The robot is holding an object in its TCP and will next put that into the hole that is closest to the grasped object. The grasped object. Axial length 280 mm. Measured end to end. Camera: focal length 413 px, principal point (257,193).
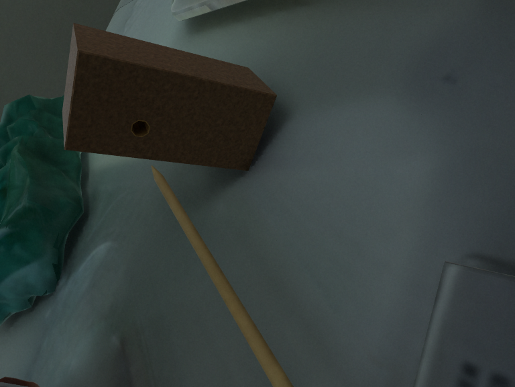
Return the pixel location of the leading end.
(151,166)

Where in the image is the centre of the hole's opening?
(140,128)

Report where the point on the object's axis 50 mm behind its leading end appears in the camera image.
(188,227)

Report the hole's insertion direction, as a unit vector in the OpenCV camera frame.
[-0.37, -0.56, 0.74]

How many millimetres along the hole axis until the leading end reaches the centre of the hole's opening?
31 mm

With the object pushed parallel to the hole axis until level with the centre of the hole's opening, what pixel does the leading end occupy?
(140,135)

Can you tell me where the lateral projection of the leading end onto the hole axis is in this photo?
(151,159)

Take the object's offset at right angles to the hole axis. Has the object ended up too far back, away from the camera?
Yes

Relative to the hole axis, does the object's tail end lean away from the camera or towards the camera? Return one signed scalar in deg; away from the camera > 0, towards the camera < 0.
-2

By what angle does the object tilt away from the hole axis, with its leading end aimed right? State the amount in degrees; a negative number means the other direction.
-6
